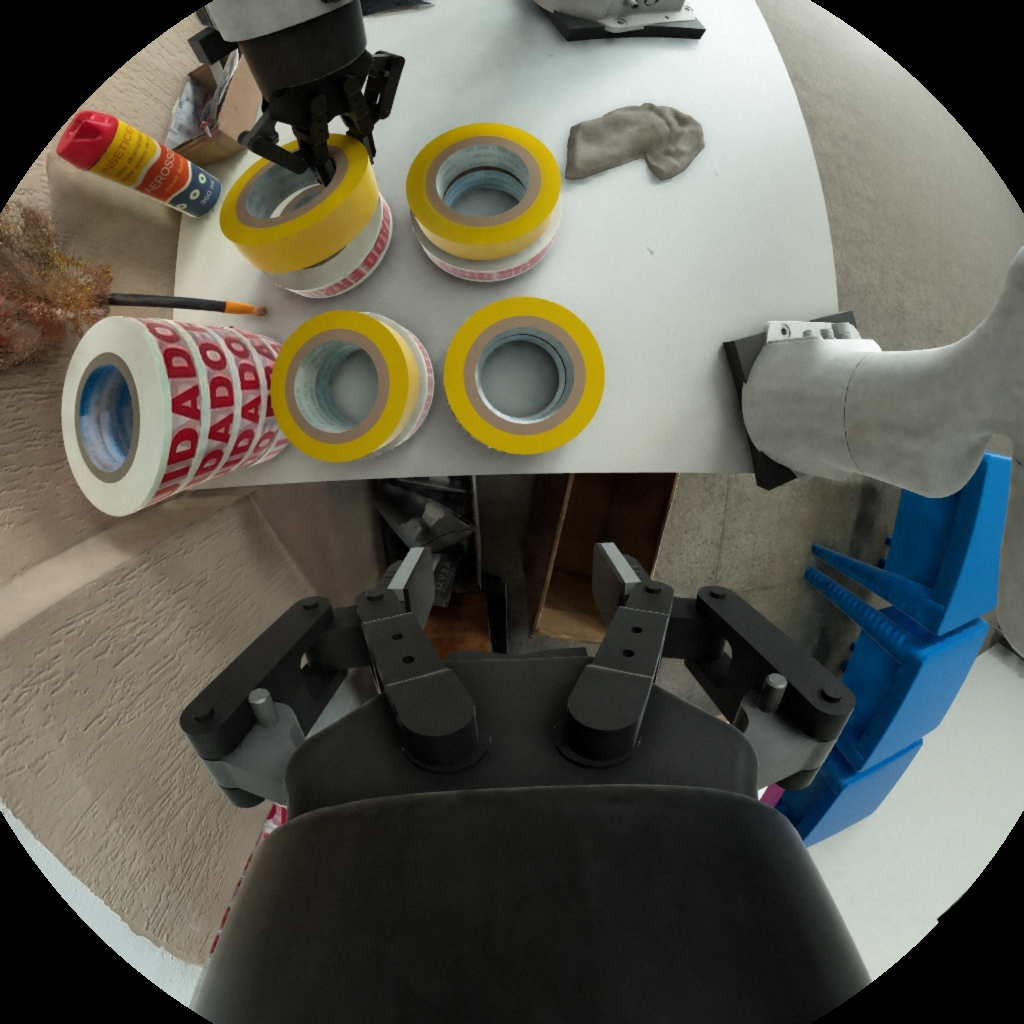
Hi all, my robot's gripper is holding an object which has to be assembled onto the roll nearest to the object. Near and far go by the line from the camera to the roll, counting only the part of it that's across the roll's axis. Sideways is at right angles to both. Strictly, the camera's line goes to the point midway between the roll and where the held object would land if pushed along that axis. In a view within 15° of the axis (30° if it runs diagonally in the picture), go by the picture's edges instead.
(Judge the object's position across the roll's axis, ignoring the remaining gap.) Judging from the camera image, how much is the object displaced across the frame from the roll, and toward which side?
3.7 mm toward the right

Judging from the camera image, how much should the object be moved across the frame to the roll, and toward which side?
3.7 mm toward the left

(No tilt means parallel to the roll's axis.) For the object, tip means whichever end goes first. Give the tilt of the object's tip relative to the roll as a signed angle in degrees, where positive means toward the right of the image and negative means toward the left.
-14°

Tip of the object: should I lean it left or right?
Right.

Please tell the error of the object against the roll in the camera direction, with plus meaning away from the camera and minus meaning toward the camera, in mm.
-20.3 mm

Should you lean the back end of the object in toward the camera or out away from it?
toward

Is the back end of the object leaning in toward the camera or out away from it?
away
